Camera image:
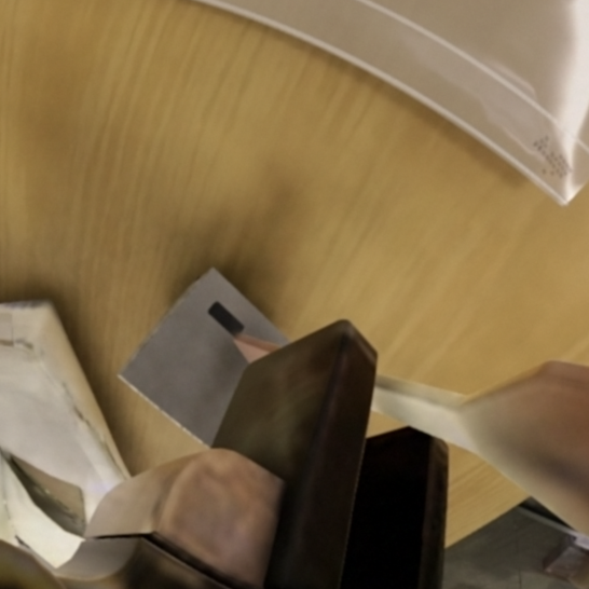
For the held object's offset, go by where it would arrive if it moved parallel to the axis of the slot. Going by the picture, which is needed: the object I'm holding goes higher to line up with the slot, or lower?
higher
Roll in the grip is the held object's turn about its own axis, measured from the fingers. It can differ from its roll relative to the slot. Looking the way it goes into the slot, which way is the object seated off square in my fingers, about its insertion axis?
Clockwise
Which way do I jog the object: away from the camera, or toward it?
toward
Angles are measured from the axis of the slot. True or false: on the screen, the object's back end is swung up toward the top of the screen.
False
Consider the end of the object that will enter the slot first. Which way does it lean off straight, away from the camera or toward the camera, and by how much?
Away from the camera, 6°
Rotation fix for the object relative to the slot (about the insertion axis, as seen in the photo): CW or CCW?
CCW
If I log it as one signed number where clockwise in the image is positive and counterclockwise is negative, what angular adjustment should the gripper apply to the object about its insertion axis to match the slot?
-11°
